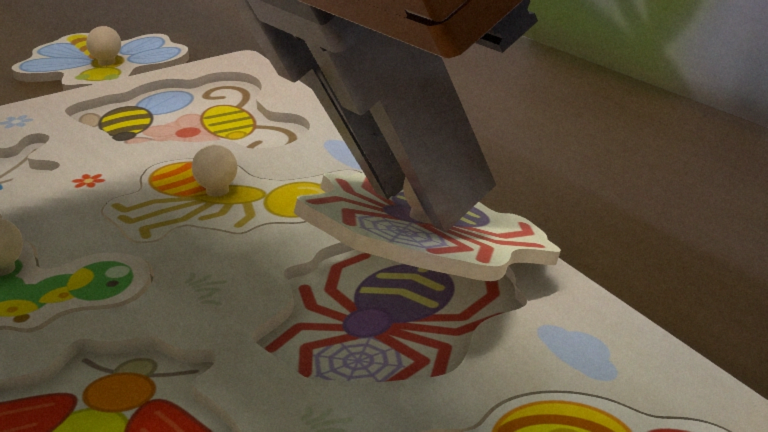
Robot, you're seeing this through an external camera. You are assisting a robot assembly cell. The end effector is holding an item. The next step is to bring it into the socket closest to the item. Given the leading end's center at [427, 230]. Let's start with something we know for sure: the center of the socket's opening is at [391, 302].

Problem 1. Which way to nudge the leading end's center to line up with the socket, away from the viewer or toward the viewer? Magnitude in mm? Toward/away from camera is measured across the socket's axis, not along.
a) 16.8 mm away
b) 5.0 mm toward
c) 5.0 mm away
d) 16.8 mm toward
b
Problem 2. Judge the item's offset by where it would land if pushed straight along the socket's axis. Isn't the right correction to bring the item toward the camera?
Yes
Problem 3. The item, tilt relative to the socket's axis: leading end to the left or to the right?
left
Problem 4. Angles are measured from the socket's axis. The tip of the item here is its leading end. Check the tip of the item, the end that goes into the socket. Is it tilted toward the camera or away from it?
Toward the camera
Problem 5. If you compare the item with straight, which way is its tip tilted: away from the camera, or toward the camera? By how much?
Toward the camera, 13 degrees
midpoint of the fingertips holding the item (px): [433, 186]
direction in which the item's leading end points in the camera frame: [-0.25, 0.94, 0.25]
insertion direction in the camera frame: [0.05, 0.88, 0.47]
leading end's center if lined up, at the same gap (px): [388, 242]
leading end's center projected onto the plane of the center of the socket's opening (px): [429, 290]
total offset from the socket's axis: 10.3 mm
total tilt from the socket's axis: 21 degrees
